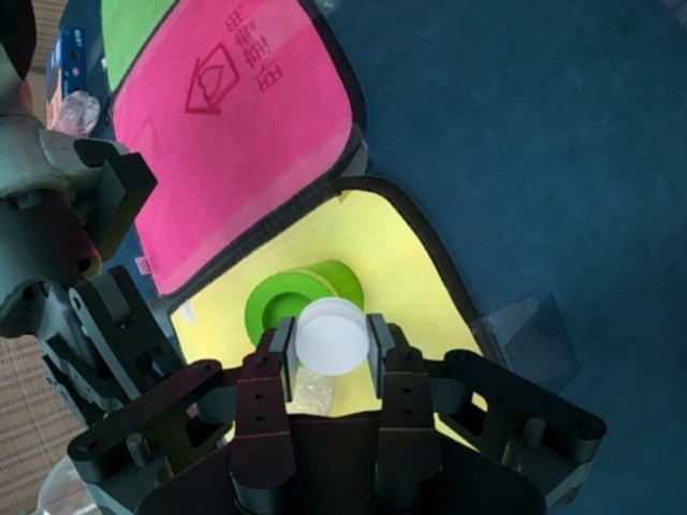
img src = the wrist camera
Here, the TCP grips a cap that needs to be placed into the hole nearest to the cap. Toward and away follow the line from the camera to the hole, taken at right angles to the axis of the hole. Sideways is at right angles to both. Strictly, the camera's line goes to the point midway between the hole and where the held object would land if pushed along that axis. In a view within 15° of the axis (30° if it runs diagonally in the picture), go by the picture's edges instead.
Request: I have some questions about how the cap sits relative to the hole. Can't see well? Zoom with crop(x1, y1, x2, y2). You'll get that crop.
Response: crop(200, 140, 480, 420)
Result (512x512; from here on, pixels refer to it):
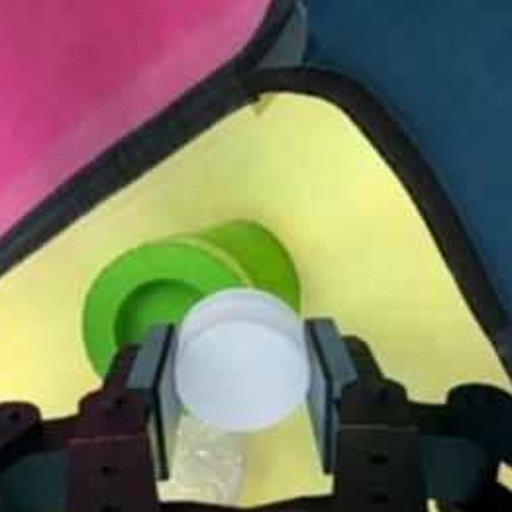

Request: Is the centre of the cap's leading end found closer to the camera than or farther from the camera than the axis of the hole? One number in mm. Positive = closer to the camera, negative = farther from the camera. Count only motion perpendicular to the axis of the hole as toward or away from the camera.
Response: +14.5

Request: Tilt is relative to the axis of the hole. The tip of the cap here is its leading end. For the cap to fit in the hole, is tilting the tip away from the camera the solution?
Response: Yes

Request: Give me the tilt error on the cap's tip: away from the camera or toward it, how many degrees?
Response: Toward the camera, 12°

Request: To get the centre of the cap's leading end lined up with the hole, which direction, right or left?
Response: left

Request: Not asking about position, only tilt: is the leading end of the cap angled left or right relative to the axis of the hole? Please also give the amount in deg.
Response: left, 10 deg

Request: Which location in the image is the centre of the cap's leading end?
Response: (241, 344)

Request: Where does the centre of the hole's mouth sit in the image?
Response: (167, 333)

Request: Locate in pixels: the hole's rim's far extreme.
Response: (147, 380)

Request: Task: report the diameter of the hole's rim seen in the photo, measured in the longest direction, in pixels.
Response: 112 px

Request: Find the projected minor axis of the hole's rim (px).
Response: 105 px

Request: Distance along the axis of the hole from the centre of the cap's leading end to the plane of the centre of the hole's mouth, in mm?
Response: 27.5 mm

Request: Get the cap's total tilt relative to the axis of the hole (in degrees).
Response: 16 deg
